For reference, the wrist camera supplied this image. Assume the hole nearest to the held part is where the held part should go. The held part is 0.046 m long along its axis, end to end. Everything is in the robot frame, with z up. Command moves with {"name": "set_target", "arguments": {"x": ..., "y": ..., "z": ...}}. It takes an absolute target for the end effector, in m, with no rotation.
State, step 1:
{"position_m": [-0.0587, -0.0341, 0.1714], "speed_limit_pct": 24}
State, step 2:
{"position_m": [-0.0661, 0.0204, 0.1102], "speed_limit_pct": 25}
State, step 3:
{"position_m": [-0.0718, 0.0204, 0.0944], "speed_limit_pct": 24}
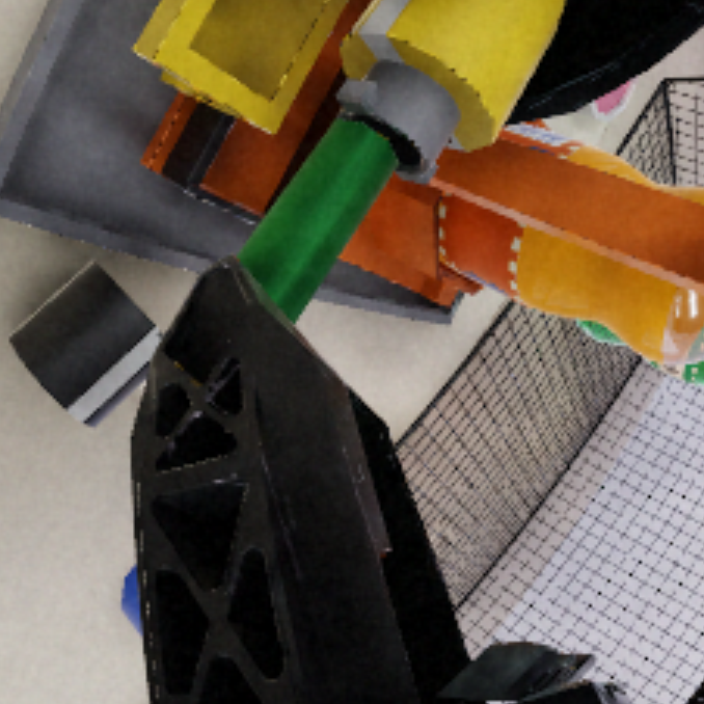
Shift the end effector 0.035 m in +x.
{"name": "set_target", "arguments": {"x": -0.0368, "y": 0.0204, "z": 0.0944}}
